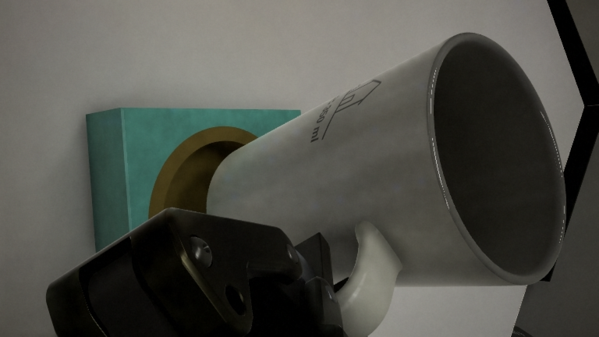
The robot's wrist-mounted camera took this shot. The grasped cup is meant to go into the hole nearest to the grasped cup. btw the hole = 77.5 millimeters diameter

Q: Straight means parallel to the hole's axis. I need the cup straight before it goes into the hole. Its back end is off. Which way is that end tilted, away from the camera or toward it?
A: Toward the camera.
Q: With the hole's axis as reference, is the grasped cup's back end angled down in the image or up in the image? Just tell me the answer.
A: Up
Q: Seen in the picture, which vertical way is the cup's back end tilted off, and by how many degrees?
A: Up, 11°
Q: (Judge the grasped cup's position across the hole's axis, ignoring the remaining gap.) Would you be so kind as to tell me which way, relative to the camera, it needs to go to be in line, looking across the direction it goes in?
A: Toward the camera
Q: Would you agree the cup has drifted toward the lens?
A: No
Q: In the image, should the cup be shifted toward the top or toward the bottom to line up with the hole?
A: Toward the bottom
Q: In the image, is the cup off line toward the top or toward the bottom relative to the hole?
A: Toward the top
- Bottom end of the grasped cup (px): [266, 214]
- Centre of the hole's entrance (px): [228, 216]
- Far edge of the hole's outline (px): [283, 219]
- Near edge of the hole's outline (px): [162, 212]
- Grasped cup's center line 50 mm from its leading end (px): [338, 196]
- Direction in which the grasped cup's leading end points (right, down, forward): [-0.66, 0.22, 0.72]
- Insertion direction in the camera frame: [-0.71, 0.02, 0.70]
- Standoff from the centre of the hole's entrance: 22.9 mm
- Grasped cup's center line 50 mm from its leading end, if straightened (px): [344, 218]
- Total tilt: 12 degrees
